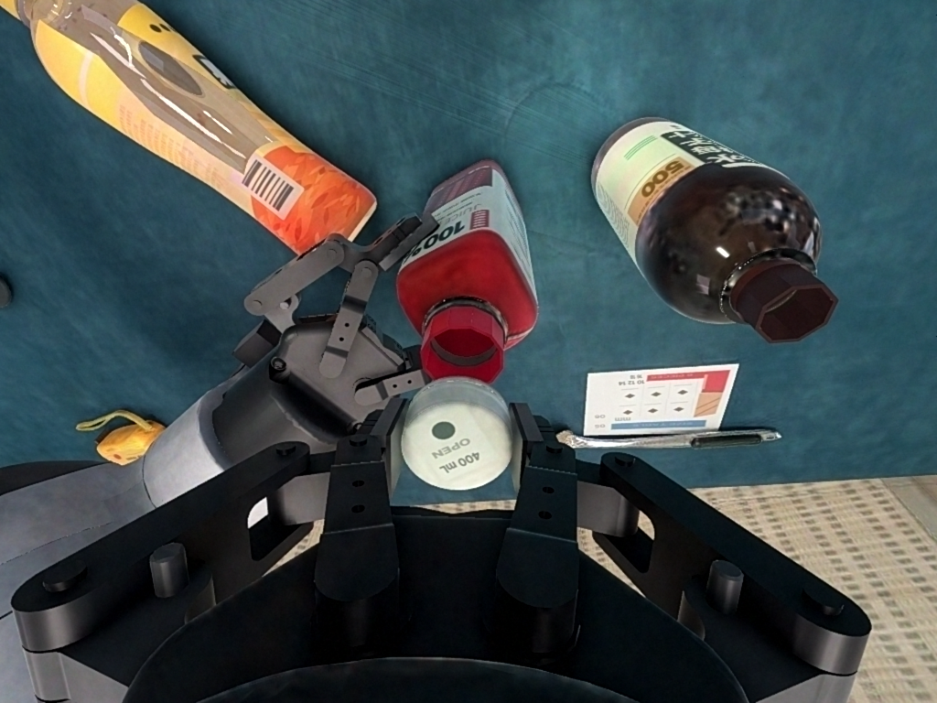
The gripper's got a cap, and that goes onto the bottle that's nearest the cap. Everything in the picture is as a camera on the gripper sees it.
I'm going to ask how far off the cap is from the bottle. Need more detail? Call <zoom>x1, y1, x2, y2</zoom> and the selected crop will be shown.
<zoom>360, 270, 590, 500</zoom>
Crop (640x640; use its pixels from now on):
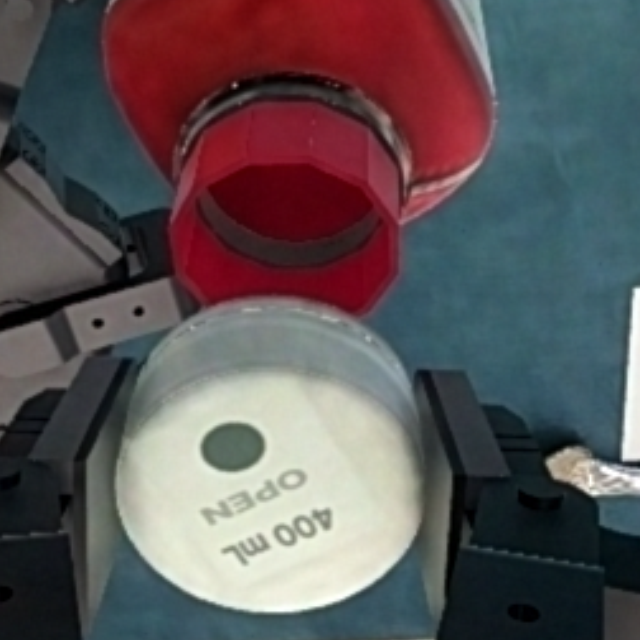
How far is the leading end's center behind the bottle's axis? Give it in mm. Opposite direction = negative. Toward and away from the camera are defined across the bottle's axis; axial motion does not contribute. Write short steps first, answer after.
Leading end at (274,417), bottle at (285,250)
Gap along the axis ≈ 19.8 mm
Pushed straight on, it lands at (282,323)
Its miss has a component of 72.2 px away from the viewer
Scale that way ≈ 4.96 px/mm
Offset = 72.2 / 4.96 = 14.6 mm
So: 14.6
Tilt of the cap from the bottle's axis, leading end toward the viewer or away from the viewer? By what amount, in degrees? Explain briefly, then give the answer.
Leading end at (274,417)
10 mm back along its center line: (272,462)
If it were straight, that would be at (269,473)
The difference has a component of 10.0 px toward the viewer
At about 4.87 px/mm, that's 10.0 / 4.87 = 2.1 mm
Its back end leans asin(2.1 / 10) = 12° that way, so its leading end points away from the viewer
So: 12° away
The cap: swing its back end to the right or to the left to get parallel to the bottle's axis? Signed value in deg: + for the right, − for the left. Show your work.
Leading end at (274,417)
10 mm back along its center line: (272,462)
If it were straight, that would be at (269,473)
The difference has a component of 1.9 px to the right
At about 7.41 px/mm, that's 1.9 / 7.41 = 0.3 mm
Its back end leans asin(0.3 / 10) = 2° that way, so its leading end points to the left
So: -2
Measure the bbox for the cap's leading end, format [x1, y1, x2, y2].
[133, 294, 416, 528]
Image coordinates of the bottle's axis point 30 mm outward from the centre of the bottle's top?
(270,399)
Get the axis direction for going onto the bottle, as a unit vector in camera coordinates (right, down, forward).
[0.05, -0.61, 0.79]
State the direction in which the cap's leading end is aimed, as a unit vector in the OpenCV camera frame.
[0.01, -0.44, 0.90]
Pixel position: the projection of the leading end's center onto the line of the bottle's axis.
(276,343)
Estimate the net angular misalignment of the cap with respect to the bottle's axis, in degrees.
12
